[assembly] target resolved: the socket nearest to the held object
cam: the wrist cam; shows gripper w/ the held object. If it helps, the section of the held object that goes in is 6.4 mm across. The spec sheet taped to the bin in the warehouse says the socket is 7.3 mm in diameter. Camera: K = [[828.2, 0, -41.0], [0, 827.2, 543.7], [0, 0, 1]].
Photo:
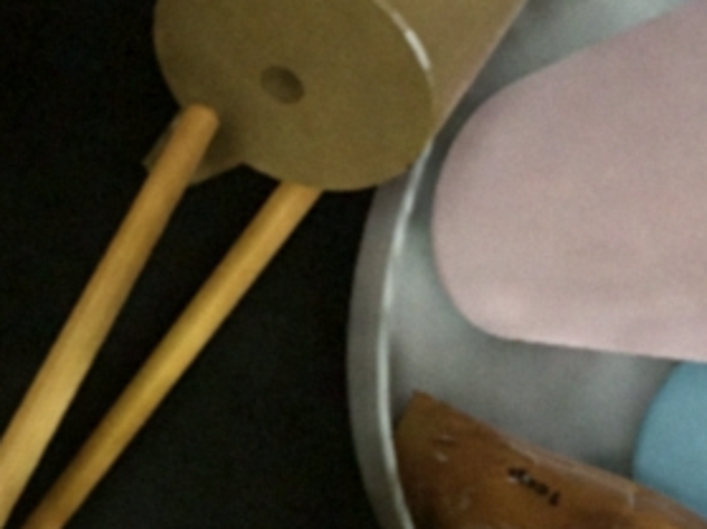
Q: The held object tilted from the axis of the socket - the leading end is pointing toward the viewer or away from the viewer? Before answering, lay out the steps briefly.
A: If it were straight, the held object would be seen about 59° from end-on
It's seen about 65° from end-on
Its tail end leans 65 - 59 = 6° away from the viewer, so its leading end points toward the viewer
Answer: Toward
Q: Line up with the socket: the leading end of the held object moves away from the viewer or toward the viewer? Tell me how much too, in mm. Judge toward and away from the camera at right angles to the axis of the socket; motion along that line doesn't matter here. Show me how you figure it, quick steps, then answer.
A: Leading end at [205, 111], socket at [282, 85]
Gap along the axis ≈ 6.7 mm
Pushed straight in, it lands at [229, 76]
Its miss has a component of 23.0 px away from the viewer
Scale that way ≈ 4.29 px/mm
Offset = 23.0 / 4.29 = 5.4 mm
Answer: Toward, 5.4 mm
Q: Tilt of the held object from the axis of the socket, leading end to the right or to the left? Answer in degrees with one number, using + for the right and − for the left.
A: -5
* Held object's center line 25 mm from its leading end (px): [126, 255]
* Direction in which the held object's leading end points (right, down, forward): [0.48, -0.87, -0.10]
